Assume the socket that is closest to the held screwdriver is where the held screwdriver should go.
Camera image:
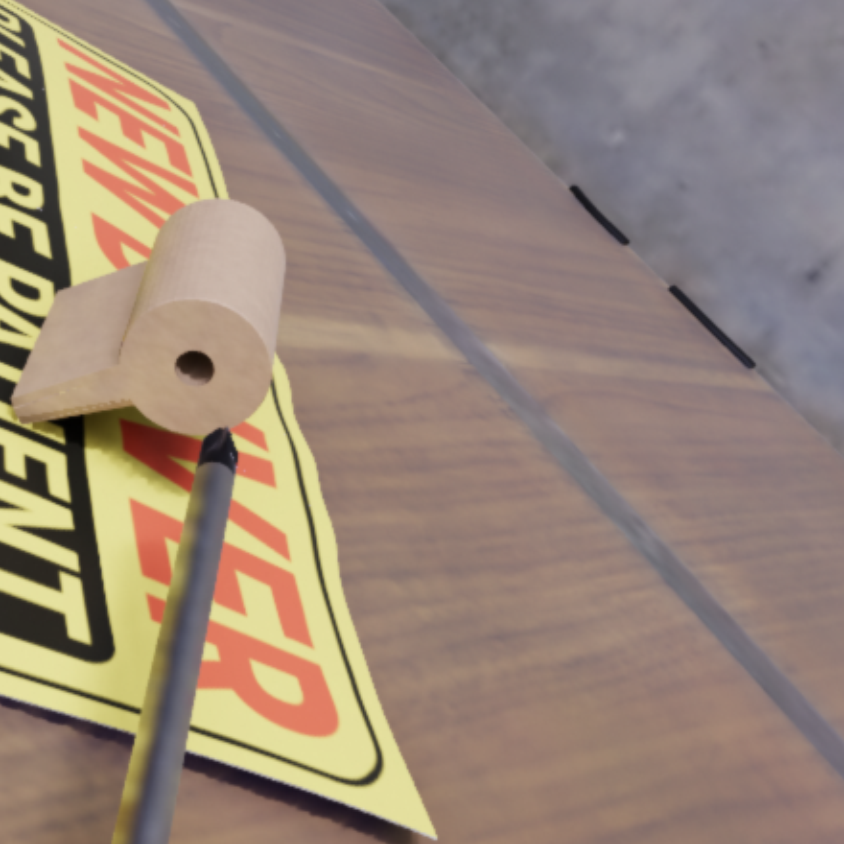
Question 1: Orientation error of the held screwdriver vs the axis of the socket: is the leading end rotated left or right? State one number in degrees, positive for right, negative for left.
1
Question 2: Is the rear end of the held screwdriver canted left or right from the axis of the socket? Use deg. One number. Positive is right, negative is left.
-1
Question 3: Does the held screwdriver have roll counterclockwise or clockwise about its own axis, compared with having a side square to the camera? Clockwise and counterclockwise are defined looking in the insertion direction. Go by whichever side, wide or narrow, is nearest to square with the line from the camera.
counterclockwise
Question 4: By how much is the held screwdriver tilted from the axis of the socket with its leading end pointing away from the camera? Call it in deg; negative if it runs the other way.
-2
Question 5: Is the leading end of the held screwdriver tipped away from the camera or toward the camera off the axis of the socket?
toward
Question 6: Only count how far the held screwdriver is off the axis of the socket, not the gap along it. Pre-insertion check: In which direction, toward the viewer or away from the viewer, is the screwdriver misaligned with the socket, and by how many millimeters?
Toward the viewer, 1 mm
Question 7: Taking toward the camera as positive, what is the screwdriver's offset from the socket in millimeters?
1 mm
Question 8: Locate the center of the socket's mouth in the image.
(194, 368)
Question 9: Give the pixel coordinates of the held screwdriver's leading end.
(224, 430)
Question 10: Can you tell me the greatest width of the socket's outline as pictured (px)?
40 px
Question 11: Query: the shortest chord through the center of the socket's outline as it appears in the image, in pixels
35 px
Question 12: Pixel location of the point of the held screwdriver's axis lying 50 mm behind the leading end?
(182, 630)
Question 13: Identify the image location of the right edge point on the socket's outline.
(214, 372)
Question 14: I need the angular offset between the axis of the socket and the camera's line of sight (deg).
27°
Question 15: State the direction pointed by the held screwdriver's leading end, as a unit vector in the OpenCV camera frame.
[0.18, -0.45, 0.87]
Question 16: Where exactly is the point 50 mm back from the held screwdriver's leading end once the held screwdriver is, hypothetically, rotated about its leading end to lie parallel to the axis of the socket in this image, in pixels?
(191, 620)
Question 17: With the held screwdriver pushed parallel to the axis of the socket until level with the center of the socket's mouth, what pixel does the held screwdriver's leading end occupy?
(234, 369)
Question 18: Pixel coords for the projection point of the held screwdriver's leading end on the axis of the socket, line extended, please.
(180, 428)
